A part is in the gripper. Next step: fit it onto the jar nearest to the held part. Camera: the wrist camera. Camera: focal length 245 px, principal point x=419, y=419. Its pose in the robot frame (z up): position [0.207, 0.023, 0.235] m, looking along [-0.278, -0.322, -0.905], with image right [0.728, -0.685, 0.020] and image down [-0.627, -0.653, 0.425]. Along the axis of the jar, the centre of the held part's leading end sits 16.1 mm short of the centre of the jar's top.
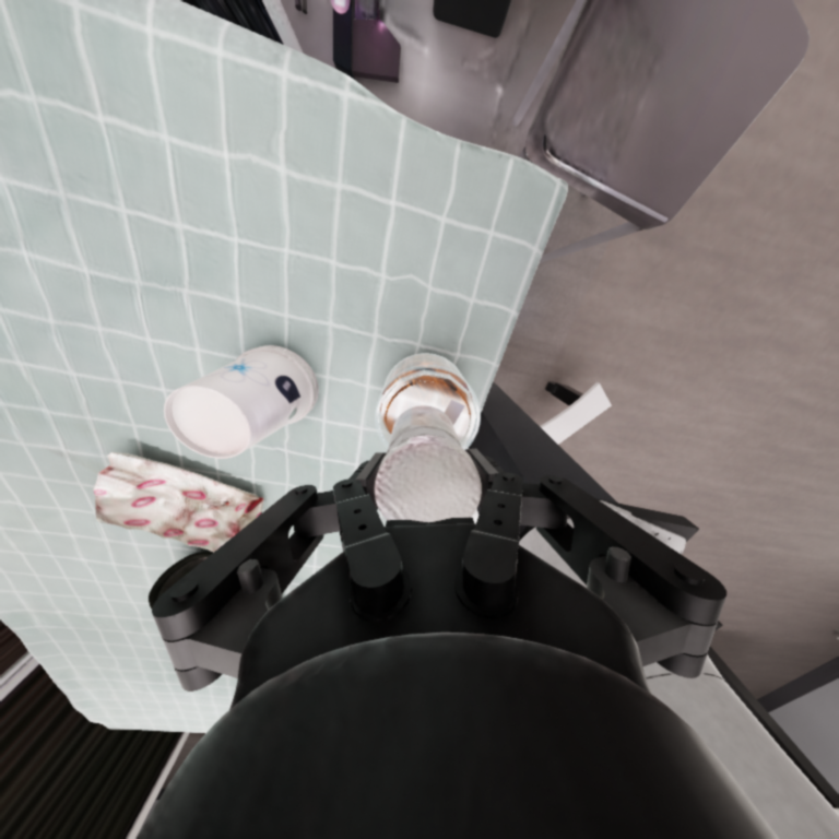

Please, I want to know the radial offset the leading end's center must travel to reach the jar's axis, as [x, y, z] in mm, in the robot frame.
[-2.3, -2.1, 0.0]
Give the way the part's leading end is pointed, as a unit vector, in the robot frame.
[-0.08, -0.12, -0.99]
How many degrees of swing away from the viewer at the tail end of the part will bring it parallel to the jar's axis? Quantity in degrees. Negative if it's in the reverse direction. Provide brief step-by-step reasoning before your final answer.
If it were straight, the part would be seen about 40° from end-on
It's seen about 31° from end-on
Its tail end leans 40 - 31 = 9° toward the viewer, so its leading end points away from the viewer
So: 9
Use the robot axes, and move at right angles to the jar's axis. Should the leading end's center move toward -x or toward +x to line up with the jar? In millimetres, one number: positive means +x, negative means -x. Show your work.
Move to the right ≈ -0.4 mm, along [0.77, -0.63, 0.00]
Move away from the viewer ≈ 3.1 mm, along [-0.63, -0.77, 0.00]
x: -0.4 × 0.77 + 3.1 × -0.63 = -2.3 mm
So: -2.3
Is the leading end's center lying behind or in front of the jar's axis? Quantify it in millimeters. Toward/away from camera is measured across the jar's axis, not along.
In front, 3.1 mm
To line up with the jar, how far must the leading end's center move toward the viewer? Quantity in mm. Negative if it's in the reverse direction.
-3.1
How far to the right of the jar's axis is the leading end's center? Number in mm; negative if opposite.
0.4
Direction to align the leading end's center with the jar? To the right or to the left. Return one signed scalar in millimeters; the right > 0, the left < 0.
-0.4
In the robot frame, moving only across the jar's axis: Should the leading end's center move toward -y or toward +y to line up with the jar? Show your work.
Move to the right ≈ -0.4 mm, along [0.77, -0.63, 0.00]
Move away from the viewer ≈ 3.1 mm, along [-0.63, -0.77, 0.00]
y: -0.4 × -0.63 + 3.1 × -0.77 = -2.1 mm
So: -y
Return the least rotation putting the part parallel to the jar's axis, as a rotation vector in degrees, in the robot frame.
[7, -5, 0]
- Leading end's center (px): x=427, y=481
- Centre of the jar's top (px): x=425, y=468
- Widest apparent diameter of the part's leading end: 100 px
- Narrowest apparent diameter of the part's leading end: 88 px
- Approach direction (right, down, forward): [-0.02, -0.42, 0.91]
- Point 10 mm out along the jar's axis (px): x=426, y=479
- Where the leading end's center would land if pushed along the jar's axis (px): x=425, y=464
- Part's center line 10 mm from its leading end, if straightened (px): x=428, y=494
